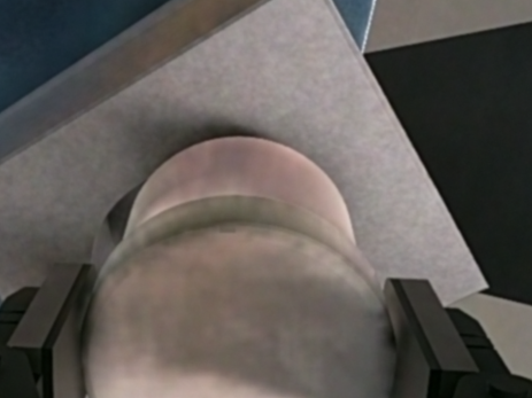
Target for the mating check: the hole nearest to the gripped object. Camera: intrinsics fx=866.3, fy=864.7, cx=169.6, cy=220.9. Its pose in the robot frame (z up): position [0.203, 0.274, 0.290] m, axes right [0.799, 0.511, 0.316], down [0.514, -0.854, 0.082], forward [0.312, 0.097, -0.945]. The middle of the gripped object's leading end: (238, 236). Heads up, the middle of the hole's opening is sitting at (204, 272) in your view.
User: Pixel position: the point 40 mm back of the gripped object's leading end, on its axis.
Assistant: (236, 338)
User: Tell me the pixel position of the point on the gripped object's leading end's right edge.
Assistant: (347, 240)
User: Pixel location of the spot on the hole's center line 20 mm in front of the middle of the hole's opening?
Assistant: (201, 318)
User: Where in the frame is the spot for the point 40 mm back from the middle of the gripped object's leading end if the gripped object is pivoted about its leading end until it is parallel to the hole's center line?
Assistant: (239, 339)
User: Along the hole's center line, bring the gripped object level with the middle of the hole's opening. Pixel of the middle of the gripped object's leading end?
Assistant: (238, 218)
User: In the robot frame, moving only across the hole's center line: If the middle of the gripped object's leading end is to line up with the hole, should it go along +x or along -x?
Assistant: +x
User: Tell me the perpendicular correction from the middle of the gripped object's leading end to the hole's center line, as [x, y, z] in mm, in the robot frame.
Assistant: [2.6, -13.9, -7.5]
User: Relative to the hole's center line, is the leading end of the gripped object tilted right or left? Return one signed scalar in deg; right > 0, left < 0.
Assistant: 1
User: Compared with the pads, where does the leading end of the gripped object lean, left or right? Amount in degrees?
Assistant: 0 degrees
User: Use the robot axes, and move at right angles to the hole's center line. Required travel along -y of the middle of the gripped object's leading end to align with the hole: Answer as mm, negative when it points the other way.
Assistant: 14
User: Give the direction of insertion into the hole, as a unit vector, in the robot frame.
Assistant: [0.11, 0.49, -0.87]
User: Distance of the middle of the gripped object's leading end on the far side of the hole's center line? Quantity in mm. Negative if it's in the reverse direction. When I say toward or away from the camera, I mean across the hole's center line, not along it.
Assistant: -14
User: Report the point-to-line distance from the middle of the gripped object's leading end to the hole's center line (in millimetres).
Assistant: 16 mm
